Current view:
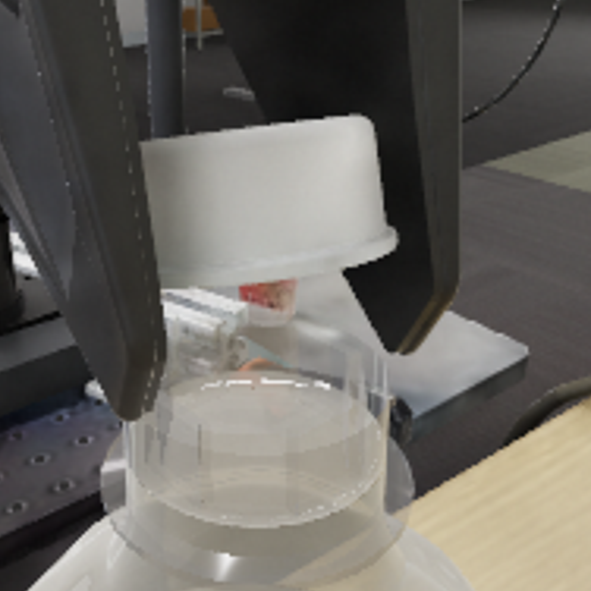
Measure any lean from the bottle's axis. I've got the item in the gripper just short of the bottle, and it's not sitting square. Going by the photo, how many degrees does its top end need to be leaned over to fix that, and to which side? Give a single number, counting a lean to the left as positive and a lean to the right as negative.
-6°
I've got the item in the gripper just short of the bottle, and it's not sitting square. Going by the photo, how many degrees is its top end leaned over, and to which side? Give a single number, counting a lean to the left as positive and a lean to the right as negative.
6°
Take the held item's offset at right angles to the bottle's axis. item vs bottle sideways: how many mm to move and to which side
1 mm, right
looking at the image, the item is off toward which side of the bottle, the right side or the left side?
the left side
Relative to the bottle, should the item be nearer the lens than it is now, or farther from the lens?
Nearer
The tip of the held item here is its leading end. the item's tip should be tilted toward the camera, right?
no
